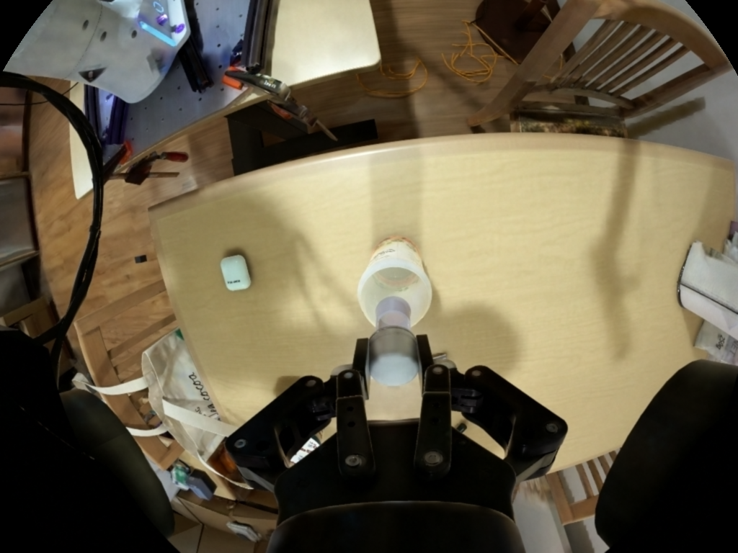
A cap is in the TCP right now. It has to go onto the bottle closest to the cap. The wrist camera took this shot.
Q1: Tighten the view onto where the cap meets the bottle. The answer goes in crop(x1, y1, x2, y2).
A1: crop(330, 310, 430, 410)
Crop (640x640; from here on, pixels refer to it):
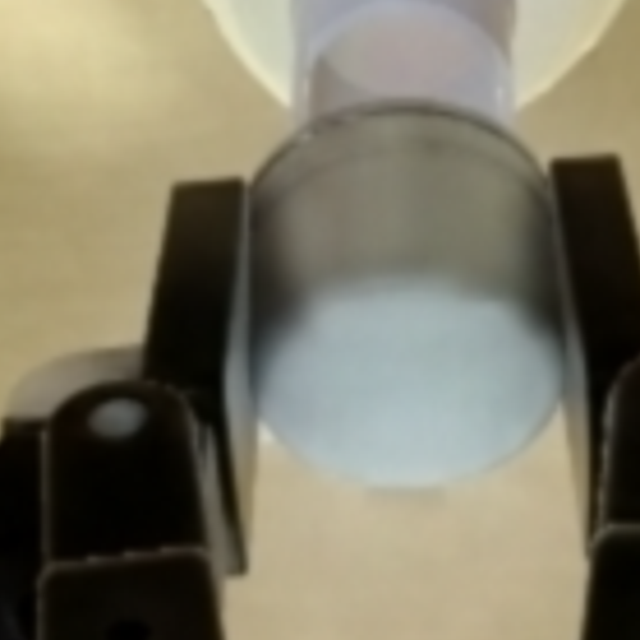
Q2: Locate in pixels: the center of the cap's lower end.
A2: (396, 216)
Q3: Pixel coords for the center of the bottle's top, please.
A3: (403, 103)
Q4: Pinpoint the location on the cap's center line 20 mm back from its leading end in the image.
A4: (401, 358)
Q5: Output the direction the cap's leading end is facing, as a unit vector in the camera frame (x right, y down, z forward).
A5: [0.04, -0.47, 0.88]
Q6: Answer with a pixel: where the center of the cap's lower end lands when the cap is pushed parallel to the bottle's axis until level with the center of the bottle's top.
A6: (400, 130)
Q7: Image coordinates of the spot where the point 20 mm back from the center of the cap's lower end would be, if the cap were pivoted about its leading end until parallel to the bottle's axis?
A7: (390, 326)
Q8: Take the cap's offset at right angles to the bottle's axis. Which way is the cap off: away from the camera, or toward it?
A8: away
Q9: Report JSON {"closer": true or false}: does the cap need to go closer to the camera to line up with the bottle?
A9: {"closer": true}
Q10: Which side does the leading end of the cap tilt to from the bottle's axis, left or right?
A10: Left
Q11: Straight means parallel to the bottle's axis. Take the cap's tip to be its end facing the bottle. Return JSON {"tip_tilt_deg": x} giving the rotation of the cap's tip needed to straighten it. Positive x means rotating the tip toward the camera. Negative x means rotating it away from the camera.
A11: {"tip_tilt_deg": -11}
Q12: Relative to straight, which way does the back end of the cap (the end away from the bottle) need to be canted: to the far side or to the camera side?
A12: Camera side
